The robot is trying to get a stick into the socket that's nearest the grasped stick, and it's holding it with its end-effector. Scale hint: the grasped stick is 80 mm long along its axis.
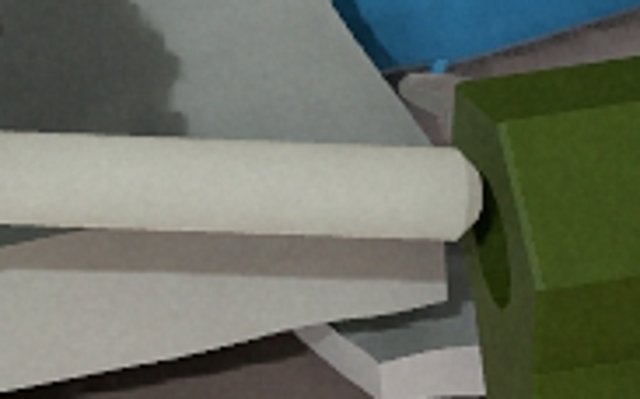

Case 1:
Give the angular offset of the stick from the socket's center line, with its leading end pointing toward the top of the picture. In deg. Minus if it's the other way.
-10
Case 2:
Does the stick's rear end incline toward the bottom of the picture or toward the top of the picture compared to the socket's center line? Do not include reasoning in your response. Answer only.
up
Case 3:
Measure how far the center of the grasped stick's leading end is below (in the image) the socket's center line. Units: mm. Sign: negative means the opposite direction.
-4
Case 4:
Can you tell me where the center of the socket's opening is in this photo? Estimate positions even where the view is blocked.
(489, 239)
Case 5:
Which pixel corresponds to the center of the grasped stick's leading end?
(475, 194)
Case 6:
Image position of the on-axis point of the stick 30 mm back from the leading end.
(92, 180)
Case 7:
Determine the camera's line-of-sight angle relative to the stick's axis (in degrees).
75°
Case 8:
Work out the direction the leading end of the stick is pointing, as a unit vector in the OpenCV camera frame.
[1.00, 0.05, 0.07]
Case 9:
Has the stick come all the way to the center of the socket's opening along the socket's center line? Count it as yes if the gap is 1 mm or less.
yes
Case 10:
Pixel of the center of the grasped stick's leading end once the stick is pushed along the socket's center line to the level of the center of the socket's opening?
(482, 193)
